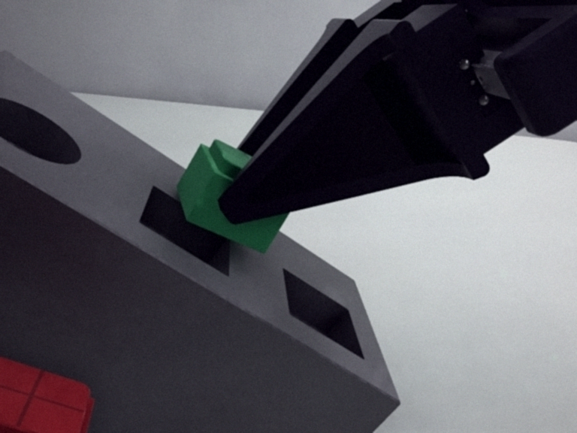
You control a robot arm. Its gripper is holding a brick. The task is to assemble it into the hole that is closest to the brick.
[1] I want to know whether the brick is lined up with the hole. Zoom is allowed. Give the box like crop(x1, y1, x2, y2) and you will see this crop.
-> crop(50, 90, 310, 350)
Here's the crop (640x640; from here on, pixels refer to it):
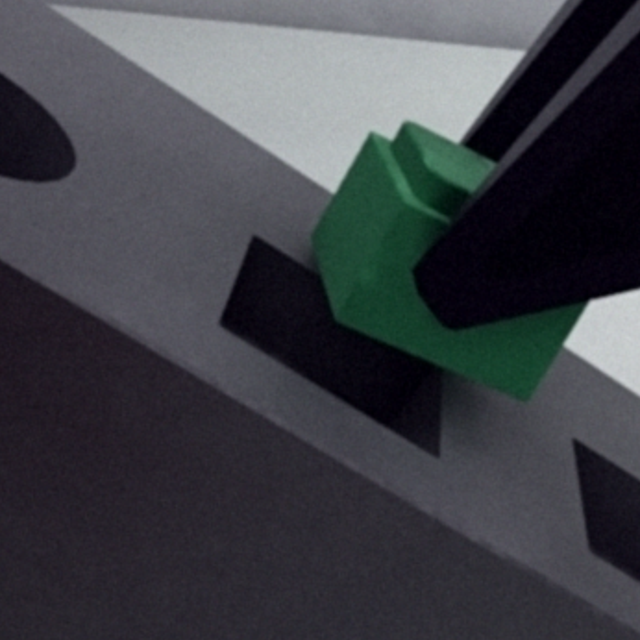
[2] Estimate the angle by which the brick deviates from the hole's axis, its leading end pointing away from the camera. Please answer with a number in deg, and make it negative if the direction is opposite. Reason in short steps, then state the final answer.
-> Leading end at (415, 317)
10 mm back along its center line: (448, 261)
If it were straight, that would be at (454, 266)
The difference has a component of 1.0 px away from the camera
At about 2.01 px/mm, that's 1.0 / 2.01 = 0.5 mm
Its tail end leans asin(0.5 / 10) = 3° that way, so its leading end points towards the camera
Answer: -3
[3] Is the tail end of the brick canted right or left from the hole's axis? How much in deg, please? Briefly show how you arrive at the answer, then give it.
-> Leading end at (415, 317)
10 mm back along its center line: (448, 261)
If it were straight, that would be at (454, 266)
The difference has a component of 7.6 px left
At about 6.81 px/mm, that's 7.6 / 6.81 = 1.1 mm
Its tail end leans asin(1.1 / 10) = 6° that way, so its leading end points right
Answer: left, 6°
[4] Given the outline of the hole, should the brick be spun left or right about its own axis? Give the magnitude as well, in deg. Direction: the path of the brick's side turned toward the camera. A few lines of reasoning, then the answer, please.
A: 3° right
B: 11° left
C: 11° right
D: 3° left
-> Across its leading end, its midline runs from (321, 275) to (504, 356)
Matched to the hole, that would run from (320, 268) to (507, 364)
So it's rolled about 11° right
Answer: B
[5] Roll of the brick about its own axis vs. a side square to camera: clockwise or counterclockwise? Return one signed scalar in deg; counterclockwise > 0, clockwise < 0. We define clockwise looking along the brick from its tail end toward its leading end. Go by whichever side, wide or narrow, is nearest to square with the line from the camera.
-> 21
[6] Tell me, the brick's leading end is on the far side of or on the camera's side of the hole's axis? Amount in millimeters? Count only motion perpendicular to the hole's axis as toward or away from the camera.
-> far side, 15.2 mm
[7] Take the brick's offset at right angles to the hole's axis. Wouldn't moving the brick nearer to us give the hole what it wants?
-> Yes
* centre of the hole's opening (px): (341, 340)
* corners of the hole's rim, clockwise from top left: (253, 233), (442, 354), (439, 460), (217, 324)
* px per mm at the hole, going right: 7.2
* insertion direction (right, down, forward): [-0.60, 0.75, 0.26]
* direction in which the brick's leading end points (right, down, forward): [-0.52, 0.83, 0.23]
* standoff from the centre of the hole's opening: 3.9 mm
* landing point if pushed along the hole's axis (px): (400, 336)
